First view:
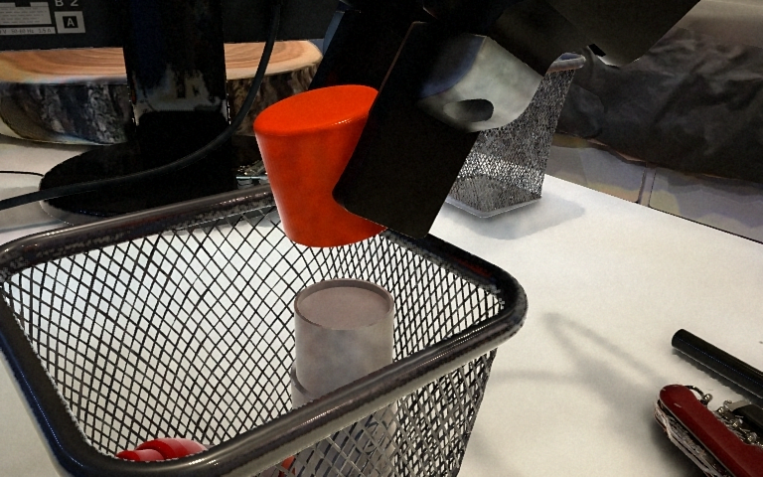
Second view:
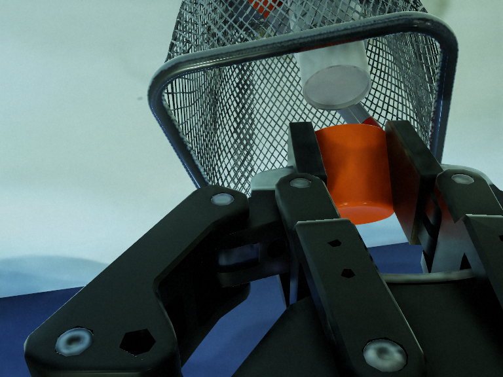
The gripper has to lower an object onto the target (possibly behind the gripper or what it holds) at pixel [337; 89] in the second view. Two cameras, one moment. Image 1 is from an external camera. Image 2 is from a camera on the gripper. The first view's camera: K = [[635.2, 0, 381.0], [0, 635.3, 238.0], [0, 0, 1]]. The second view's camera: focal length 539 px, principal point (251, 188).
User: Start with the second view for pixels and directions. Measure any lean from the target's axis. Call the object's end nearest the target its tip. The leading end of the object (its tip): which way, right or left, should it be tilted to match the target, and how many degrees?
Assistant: Left, 4.1°

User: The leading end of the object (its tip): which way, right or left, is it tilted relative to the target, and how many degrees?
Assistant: Right, 4.1°

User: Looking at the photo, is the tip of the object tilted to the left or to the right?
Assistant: To the right.

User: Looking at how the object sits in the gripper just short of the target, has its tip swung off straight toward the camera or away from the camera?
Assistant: Its tip has swung 13.1° toward the camera.

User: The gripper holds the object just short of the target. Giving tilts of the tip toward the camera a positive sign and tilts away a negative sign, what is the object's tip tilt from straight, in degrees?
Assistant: +13.1°

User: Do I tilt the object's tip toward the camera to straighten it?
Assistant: No.
